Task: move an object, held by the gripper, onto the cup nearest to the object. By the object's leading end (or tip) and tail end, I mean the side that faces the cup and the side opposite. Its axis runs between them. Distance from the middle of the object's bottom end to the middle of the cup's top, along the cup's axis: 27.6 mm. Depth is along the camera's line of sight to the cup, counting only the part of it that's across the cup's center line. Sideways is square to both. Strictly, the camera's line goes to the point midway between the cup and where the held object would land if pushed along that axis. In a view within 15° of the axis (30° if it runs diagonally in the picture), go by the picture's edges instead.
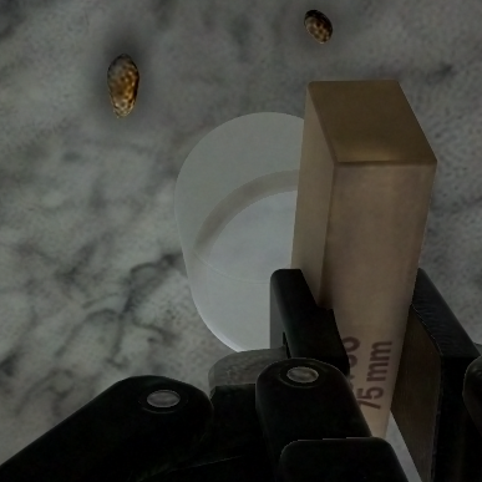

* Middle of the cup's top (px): [296, 276]
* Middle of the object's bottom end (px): [329, 267]
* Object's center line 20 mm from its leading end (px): [351, 341]
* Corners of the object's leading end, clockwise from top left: [306, 79], [398, 77], [347, 412], [276, 414]
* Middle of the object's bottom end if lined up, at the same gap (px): [321, 336]
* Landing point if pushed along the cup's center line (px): [302, 213]
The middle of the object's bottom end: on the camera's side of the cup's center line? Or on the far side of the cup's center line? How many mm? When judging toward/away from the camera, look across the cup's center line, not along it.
Camera's side, 12 mm
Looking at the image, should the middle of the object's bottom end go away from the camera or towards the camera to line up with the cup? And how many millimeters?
Away, 12 mm
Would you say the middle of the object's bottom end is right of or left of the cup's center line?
Right
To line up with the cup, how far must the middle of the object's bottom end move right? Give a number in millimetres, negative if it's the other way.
-7
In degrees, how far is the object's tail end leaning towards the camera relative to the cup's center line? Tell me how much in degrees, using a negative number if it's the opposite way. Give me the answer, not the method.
-12.9
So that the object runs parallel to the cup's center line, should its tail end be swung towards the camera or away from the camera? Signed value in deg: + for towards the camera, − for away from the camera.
+12.9
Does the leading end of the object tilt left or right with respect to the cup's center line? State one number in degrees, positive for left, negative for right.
-6.4
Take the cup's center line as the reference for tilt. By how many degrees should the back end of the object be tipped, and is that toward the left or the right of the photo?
6.4°, toward the right.
